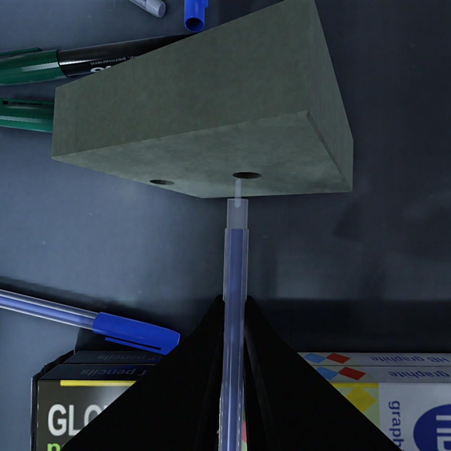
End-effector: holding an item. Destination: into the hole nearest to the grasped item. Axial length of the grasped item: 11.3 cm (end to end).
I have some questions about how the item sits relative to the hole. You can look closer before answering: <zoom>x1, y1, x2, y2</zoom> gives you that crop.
<zoom>170, 150, 270, 250</zoom>
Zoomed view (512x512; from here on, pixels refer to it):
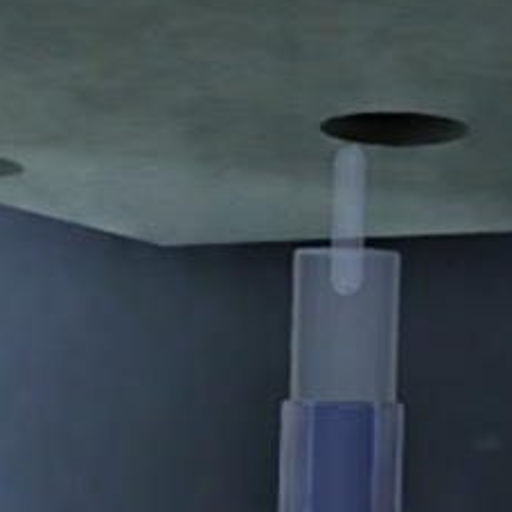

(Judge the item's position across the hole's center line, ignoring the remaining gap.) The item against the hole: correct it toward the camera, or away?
toward the camera

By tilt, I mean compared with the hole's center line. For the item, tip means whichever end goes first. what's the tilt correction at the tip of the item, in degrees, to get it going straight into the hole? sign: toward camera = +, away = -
-3.3°

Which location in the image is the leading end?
(350, 144)

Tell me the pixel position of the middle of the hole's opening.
(394, 129)

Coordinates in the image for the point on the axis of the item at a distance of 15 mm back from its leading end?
(344, 354)

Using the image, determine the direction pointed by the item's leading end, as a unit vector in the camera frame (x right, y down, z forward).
[0.03, -1.00, -0.01]

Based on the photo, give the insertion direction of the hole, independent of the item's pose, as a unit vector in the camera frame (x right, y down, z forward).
[0.04, -1.00, 0.05]

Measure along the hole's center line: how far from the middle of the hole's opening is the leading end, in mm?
0 mm

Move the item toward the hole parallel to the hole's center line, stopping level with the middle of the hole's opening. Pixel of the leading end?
(351, 142)

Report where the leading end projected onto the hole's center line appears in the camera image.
(394, 132)
